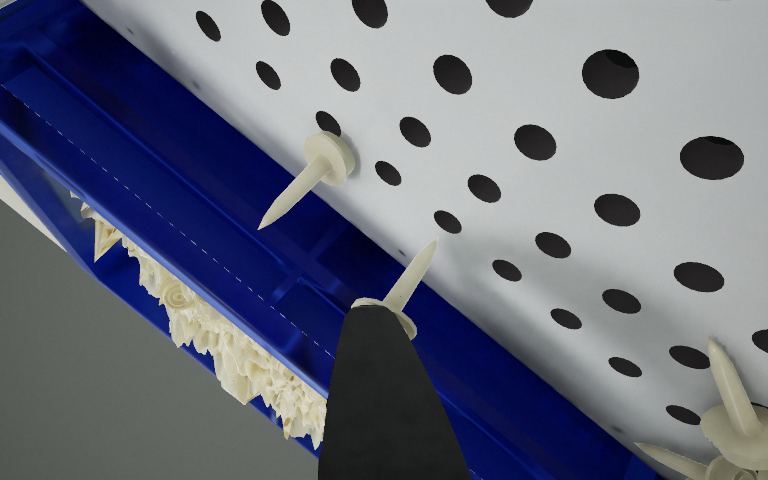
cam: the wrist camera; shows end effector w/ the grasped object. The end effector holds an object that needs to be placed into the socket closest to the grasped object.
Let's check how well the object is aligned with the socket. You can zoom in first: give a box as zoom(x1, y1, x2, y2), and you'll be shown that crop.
zoom(370, 190, 500, 320)
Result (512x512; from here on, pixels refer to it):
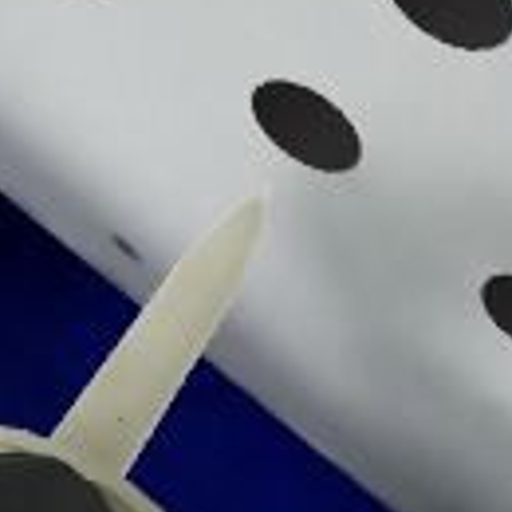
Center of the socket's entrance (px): (305, 126)
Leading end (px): (272, 181)
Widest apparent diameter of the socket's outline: 127 px
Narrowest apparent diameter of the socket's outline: 69 px
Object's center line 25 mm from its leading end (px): (109, 424)
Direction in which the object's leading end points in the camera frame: [0.52, -0.71, 0.48]
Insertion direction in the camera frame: [0.56, -0.70, 0.45]
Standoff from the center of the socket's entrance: 6.9 mm
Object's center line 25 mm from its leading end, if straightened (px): (96, 420)
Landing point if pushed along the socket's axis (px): (316, 122)

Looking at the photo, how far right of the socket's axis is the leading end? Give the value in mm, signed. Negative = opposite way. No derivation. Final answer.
0.5

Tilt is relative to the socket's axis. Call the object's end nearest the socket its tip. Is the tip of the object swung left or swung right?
It's swung left.

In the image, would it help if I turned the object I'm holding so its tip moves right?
Yes

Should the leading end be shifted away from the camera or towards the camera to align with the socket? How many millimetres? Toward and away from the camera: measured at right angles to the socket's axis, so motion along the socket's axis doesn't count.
Away, 1.5 mm

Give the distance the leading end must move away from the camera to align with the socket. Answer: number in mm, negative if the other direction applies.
1.5
